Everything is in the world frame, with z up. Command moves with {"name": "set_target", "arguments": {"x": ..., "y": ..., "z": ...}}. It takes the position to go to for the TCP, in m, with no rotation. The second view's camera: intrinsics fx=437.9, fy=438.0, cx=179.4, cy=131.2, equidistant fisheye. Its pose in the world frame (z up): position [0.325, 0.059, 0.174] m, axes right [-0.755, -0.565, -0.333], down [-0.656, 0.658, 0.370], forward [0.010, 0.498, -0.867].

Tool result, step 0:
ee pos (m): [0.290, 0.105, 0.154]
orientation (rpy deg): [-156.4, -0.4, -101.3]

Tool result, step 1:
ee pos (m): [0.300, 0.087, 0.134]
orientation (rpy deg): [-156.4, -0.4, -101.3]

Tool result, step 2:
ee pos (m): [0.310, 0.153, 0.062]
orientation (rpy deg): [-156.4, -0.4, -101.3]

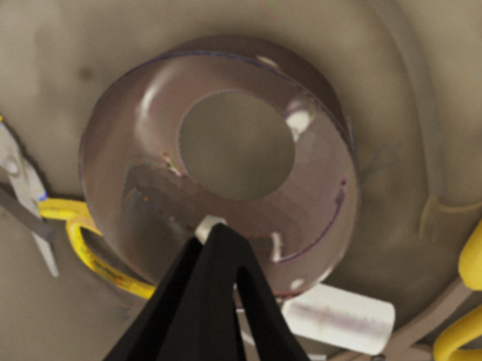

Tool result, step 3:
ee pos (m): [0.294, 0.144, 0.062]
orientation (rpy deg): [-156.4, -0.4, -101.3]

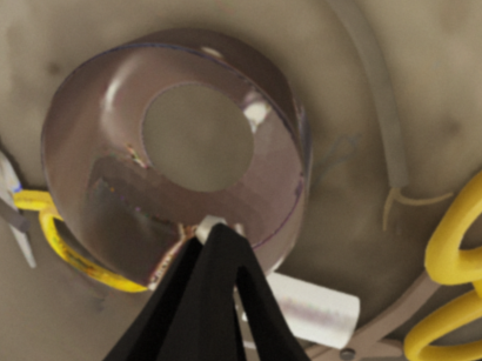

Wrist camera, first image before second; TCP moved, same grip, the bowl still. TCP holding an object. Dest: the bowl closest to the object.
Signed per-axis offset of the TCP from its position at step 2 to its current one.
[-0.016, -0.009, 0.000]
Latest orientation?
[-156.4, -0.4, -101.3]
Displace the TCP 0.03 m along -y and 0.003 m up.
{"name": "set_target", "arguments": {"x": 0.294, "y": 0.114, "z": 0.065}}
